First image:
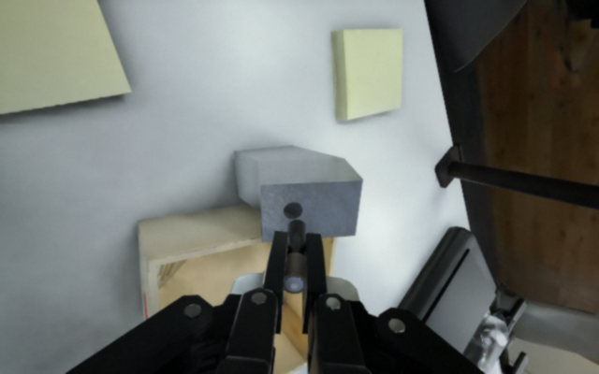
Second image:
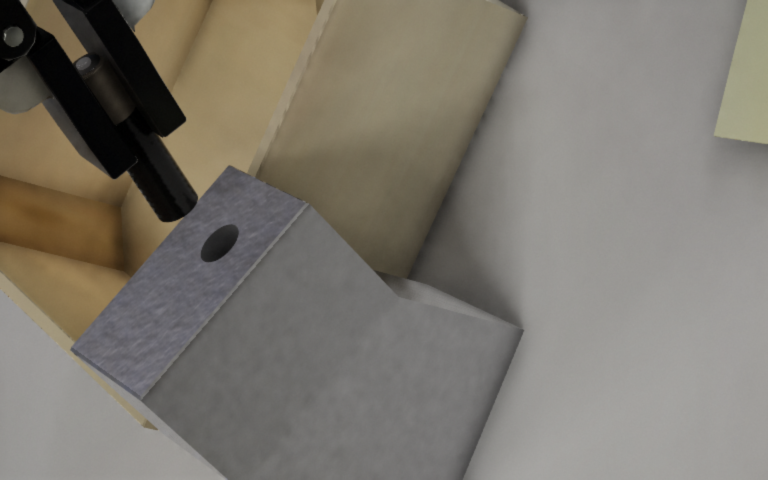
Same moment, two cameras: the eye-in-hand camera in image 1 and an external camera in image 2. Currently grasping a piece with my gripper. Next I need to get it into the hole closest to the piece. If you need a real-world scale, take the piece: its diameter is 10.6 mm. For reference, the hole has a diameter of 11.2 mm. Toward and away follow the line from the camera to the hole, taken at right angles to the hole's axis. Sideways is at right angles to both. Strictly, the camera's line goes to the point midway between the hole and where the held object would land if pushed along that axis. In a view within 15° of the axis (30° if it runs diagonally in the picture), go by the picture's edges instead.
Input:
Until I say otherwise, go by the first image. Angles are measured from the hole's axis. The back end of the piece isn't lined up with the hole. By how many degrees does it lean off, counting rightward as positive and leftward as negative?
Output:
-9°

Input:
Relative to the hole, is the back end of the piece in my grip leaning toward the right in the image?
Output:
No

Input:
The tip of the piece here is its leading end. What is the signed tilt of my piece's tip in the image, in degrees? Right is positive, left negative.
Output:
9°

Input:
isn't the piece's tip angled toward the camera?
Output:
no

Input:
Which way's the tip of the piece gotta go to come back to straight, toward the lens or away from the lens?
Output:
Toward

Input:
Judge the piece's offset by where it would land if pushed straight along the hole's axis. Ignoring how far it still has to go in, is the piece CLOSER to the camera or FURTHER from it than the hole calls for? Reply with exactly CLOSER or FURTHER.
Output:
FURTHER

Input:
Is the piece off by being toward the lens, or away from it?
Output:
Away from the lens, 3 mm.
